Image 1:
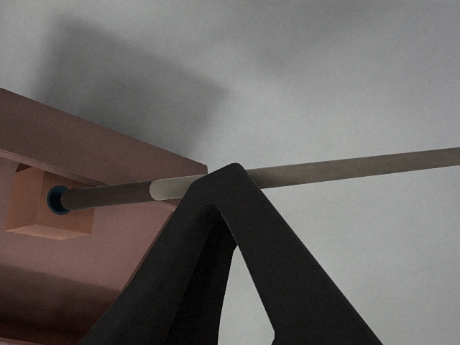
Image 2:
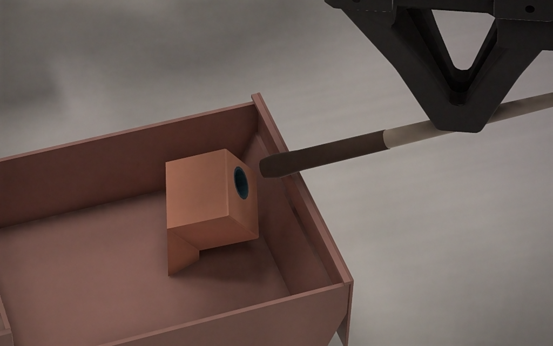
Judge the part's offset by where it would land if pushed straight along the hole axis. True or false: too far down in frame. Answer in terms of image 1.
True

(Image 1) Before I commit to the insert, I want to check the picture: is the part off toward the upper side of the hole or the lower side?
It's off toward the lower side in the picture.

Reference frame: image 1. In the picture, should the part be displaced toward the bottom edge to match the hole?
No

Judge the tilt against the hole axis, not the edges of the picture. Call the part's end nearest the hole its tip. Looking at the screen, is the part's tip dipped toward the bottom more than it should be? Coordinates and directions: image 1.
No

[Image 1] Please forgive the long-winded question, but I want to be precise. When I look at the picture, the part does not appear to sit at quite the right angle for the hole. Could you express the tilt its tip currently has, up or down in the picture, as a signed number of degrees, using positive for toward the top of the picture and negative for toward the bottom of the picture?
+4°

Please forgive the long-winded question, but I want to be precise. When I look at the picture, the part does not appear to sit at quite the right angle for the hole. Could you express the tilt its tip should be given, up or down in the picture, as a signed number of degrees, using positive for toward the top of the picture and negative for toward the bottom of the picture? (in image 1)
-4°

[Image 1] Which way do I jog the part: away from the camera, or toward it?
away
